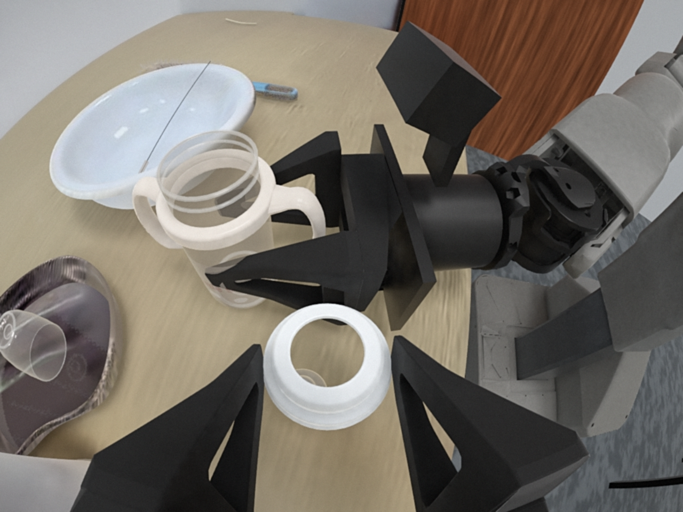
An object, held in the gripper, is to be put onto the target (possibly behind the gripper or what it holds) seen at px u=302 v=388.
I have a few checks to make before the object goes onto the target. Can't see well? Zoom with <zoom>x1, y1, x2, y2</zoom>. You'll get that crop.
<zoom>190, 240, 400, 450</zoom>
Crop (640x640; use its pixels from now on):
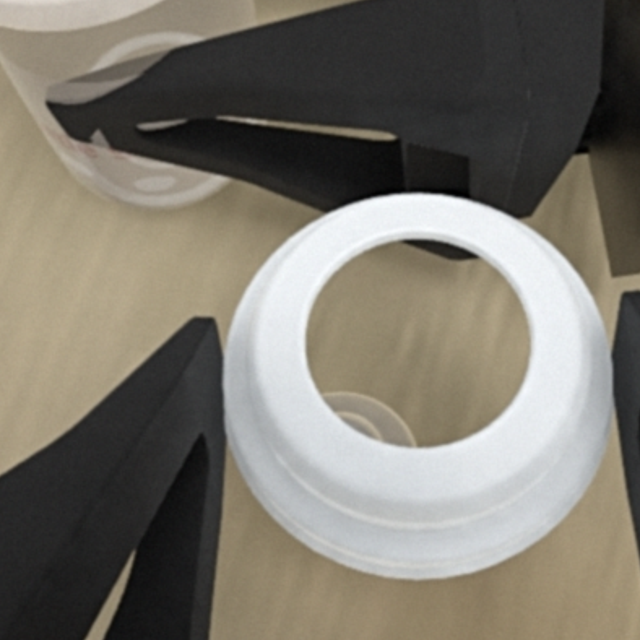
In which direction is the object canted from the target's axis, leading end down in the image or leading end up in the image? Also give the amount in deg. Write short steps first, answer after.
Leading end at [417, 387]
20 mm back along its center line: [418, 345]
If it were straight, that would be at [430, 357]
The difference has a component of 11.3 px up in the image
At about 8.58 px/mm, that's 11.3 / 8.58 = 1.3 mm
Its top leans asin(1.3 / 20) = 4° that way, so its leading end points down in the image
Answer: down, 4°
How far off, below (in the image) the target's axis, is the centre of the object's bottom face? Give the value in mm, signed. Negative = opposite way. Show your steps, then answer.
Leading end at [417, 387], target at [341, 450]
Gap along the axis ≈ 7.7 mm
Pushed straight on, it lands at [413, 396]
Its miss has a component of 56.9 px up in the image
Scale that way ≈ 6.94 px/mm
Offset = 56.9 / 6.94 = 8.2 mm
Answer: -8.2
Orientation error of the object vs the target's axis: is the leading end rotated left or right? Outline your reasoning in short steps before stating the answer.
Leading end at [417, 387]
20 mm back along its center line: [418, 345]
If it were straight, that would be at [430, 357]
The difference has a component of 11.9 px left
At about 8.92 px/mm, that's 11.9 / 8.92 = 1.3 mm
Its top leans asin(1.3 / 20) = 4° that way, so its leading end points right
Answer: right
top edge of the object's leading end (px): [420, 213]
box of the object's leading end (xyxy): [225, 213, 609, 579]
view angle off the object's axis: 14°
